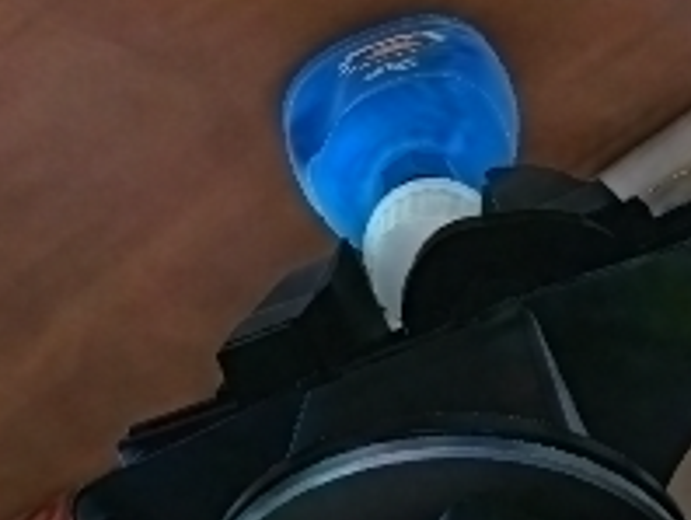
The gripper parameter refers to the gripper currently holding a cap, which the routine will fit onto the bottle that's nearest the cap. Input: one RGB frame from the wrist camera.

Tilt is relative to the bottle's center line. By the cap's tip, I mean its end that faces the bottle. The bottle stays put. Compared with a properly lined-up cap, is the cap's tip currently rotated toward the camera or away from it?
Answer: The tip is rotated 12.3° away from the camera.
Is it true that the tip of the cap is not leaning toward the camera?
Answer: Yes
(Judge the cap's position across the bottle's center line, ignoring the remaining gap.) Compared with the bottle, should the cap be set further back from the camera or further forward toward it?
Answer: Further back
